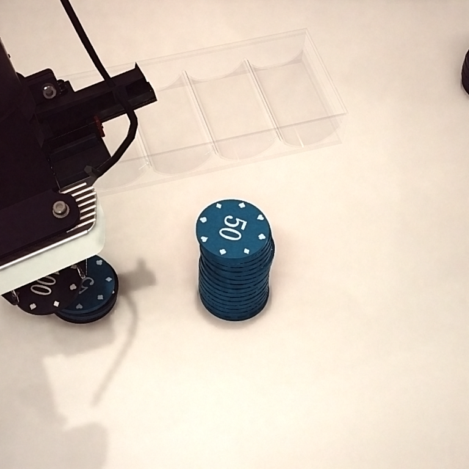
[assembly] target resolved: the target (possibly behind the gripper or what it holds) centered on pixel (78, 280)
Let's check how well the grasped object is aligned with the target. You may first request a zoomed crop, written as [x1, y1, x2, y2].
[10, 210, 180, 380]
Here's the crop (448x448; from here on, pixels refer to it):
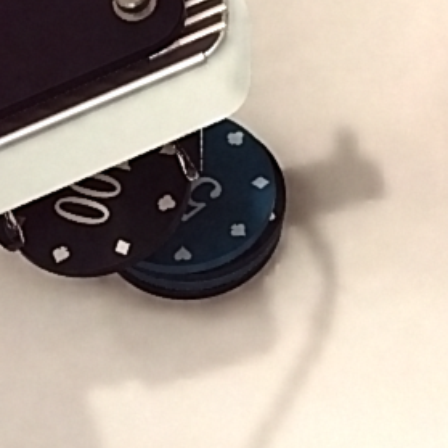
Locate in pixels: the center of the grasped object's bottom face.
(96, 192)
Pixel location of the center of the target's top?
(181, 186)
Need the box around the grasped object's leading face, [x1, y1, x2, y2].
[2, 109, 191, 277]
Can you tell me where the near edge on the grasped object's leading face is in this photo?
(107, 275)
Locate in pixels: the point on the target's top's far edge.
(170, 110)
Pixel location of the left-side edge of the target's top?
(87, 199)
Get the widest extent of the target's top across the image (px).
188 px
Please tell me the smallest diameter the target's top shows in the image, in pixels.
156 px
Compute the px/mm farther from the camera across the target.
4.1
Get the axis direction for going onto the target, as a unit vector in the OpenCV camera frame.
[-0.04, 0.58, 0.81]
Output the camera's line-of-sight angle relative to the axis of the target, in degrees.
34°
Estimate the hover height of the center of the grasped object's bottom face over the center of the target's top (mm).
17 mm
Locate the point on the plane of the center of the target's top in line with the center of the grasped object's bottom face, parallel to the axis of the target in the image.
(103, 238)
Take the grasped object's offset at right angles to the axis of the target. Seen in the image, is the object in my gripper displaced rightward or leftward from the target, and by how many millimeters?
Leftward, 17 mm
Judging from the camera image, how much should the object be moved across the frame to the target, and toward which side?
17 mm toward the right
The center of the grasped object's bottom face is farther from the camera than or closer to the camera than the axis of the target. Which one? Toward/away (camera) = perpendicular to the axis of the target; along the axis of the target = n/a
Closer
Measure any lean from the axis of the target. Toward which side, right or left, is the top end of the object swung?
left
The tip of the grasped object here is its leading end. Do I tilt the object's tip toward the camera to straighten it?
Yes.
